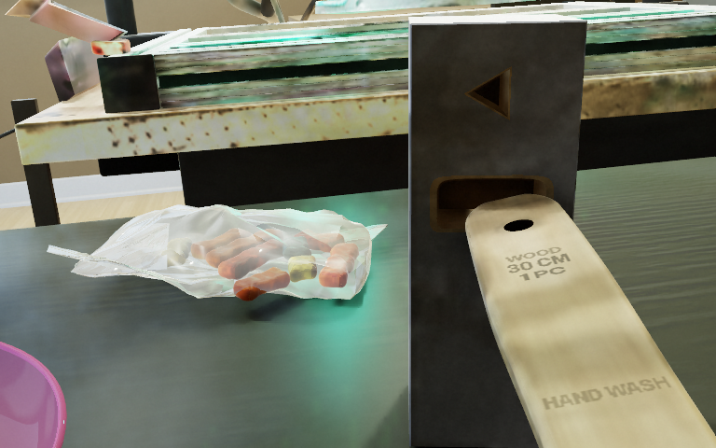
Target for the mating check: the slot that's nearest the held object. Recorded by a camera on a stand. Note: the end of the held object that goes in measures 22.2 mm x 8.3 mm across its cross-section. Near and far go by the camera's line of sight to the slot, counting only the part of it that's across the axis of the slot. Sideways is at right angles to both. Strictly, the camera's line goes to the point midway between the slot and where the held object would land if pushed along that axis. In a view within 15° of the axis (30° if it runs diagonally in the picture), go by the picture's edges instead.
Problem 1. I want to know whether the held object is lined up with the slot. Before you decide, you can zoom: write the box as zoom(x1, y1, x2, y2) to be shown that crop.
zoom(390, 130, 630, 370)
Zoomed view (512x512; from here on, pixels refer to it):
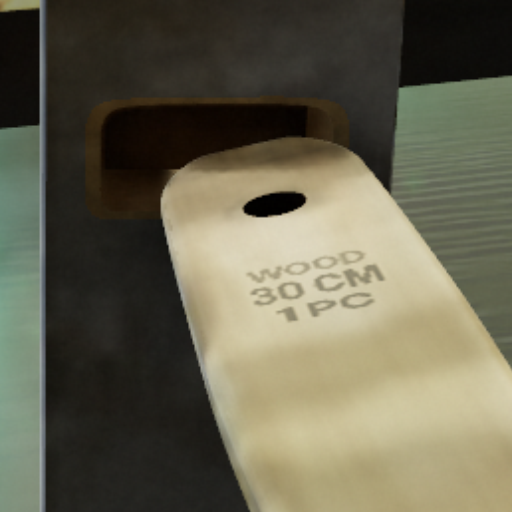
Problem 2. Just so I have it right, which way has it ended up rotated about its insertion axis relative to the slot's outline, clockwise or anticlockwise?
Anticlockwise
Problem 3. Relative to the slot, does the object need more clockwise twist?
Yes.
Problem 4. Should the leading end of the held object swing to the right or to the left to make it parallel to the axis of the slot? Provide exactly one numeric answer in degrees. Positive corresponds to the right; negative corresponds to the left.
+1.0
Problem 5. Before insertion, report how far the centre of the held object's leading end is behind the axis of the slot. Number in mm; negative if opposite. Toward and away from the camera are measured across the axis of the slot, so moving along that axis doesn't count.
+1.6
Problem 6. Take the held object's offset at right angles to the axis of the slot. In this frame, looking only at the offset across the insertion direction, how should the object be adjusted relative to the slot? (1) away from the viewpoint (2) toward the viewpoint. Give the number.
2
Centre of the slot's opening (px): [215, 158]
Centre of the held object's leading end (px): [248, 174]
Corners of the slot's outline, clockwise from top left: [101, 104], [335, 103], [328, 211], [99, 212]
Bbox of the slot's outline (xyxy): [99, 103, 335, 212]
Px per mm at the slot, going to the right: 8.6
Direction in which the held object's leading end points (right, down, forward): [0.04, -0.30, 0.95]
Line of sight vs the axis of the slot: 17.4°
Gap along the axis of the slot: 5.1 mm
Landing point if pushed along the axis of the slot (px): [242, 161]
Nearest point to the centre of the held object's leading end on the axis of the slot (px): [220, 170]
